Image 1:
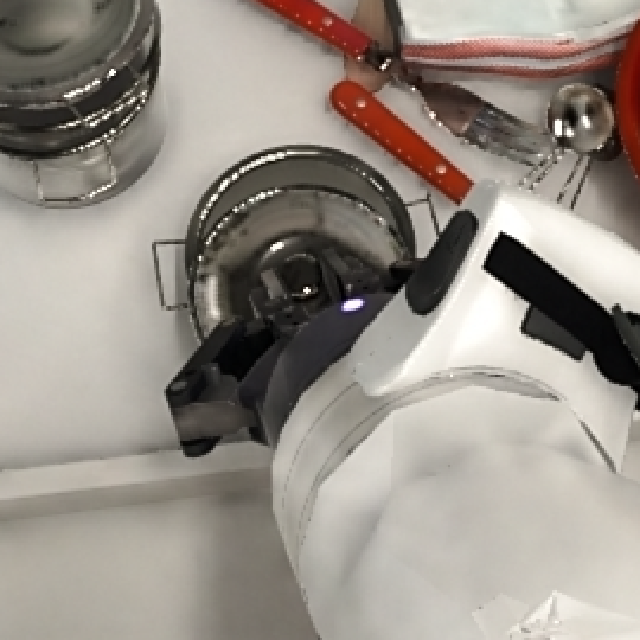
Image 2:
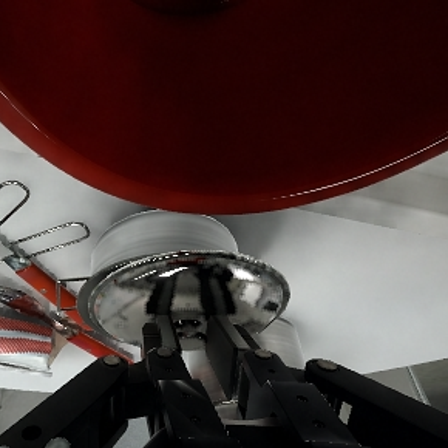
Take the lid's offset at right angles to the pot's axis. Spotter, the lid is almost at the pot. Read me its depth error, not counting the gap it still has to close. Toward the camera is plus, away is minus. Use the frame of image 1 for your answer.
+21.6 mm
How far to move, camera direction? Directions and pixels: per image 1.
21.6 mm away from the camera.
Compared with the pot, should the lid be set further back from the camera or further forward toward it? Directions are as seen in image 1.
Further back
